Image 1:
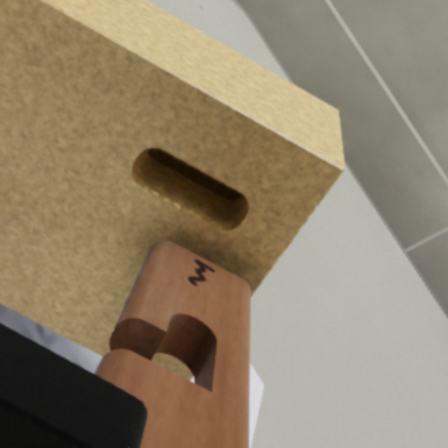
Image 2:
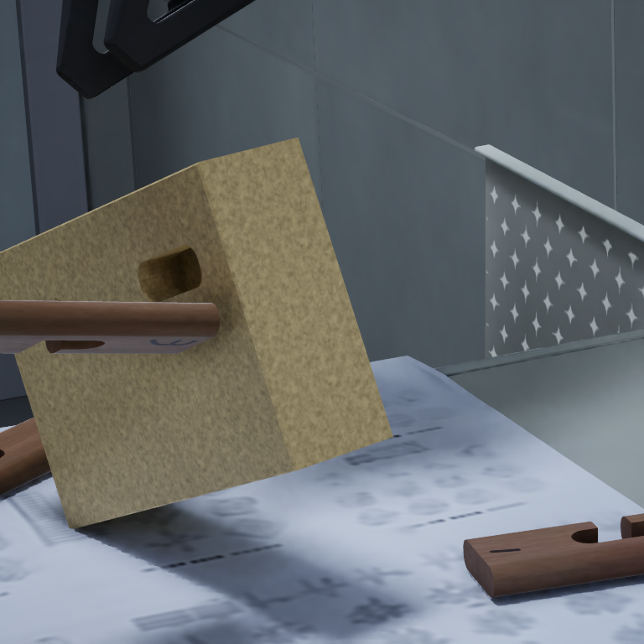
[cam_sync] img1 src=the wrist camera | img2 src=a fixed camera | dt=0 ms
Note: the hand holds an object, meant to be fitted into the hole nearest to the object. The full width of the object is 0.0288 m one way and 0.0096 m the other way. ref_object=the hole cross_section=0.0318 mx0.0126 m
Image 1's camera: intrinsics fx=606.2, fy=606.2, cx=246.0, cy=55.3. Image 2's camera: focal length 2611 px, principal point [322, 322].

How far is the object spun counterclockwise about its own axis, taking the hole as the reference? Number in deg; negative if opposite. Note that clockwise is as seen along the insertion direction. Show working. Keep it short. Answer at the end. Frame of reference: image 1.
Across its leading end, its midline runs from [148, 250] to [247, 301]
Matched to the hole, that would run from [149, 248] to [246, 303]
So it's rolled about 2° counterclockwise
So: 2

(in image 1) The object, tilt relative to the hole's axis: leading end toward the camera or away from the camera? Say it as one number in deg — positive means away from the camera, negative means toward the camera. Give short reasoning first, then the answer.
If it were straight, the object would be seen about 40° from end-on
It's seen about 25° from end-on
Its tail end leans 40 - 25 = 15° toward the camera, so its leading end points away from the camera
So: 15

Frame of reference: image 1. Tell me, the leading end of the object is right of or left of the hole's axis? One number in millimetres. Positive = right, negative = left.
8.3

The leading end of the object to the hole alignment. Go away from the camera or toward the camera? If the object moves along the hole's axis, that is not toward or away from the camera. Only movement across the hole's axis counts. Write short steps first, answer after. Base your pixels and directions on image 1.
Image 1: leading end at [198, 276], hole at [190, 189]
Image 2: leading end at [194, 328], hole at [169, 274]
Let g be the gap along the axis, d the offset away from image 1's camera, and s the offset to the right in image 1
s ≈ 8.3 mm
In image 1 it looks 19.7 mm out along the axis: 0.55 g + 0.84 d - 0.04 s = 19.7
In image 2 it looks -2.6 mm out along the axis: 0.83 g - 0.17 d - 0.54 s = -2.6
Solving: g = 6.3 mm, d = 19.7 mm
So: toward

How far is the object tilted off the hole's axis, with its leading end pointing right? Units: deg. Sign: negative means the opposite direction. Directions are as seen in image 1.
-1
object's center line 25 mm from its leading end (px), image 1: [187, 327]
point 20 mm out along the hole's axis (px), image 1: [173, 237]
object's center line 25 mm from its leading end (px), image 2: [114, 328]
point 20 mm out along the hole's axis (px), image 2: [112, 290]
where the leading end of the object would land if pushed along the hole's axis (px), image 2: [211, 323]
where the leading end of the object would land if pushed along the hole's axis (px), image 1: [202, 260]
